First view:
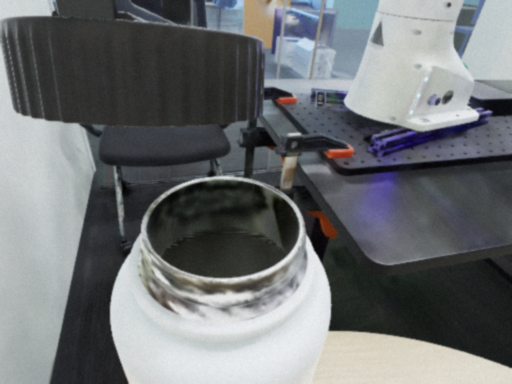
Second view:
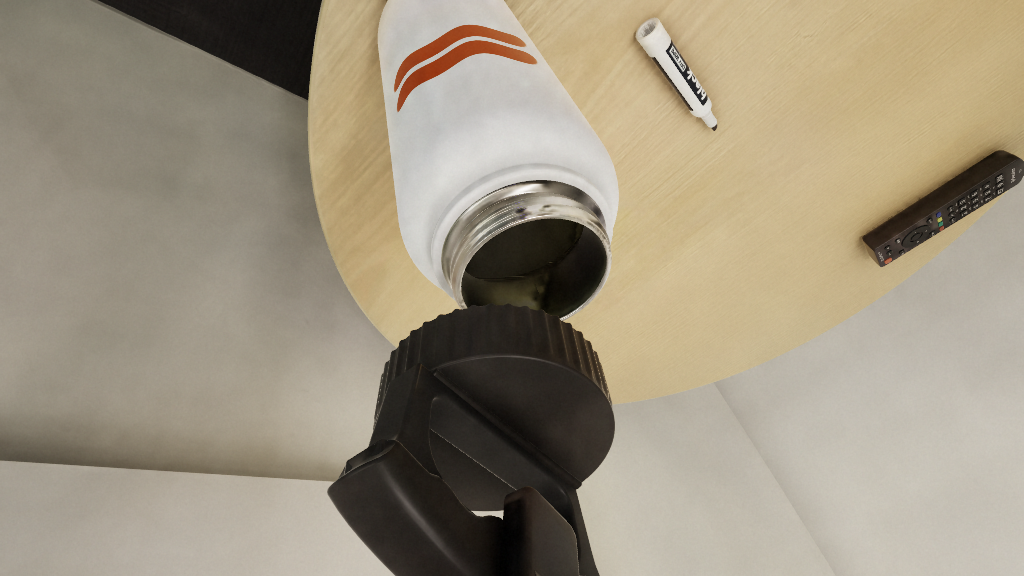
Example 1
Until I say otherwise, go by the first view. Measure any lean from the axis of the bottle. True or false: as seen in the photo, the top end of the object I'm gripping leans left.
False
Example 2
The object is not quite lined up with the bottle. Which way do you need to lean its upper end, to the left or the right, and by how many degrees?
To the left, 2°
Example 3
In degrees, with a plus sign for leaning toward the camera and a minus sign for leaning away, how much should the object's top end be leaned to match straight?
+14°
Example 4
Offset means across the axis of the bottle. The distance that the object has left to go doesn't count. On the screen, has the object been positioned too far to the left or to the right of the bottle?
It has been positioned too far to the left.
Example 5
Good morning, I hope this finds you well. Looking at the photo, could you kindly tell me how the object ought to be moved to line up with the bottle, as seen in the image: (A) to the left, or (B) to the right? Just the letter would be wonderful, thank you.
B
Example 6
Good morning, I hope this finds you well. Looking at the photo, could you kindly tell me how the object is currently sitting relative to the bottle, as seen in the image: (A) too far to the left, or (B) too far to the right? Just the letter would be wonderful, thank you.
A
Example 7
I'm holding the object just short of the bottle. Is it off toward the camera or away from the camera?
It's off away from the camera.
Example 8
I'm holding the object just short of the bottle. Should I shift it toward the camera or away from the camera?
I should shift it toward the camera.
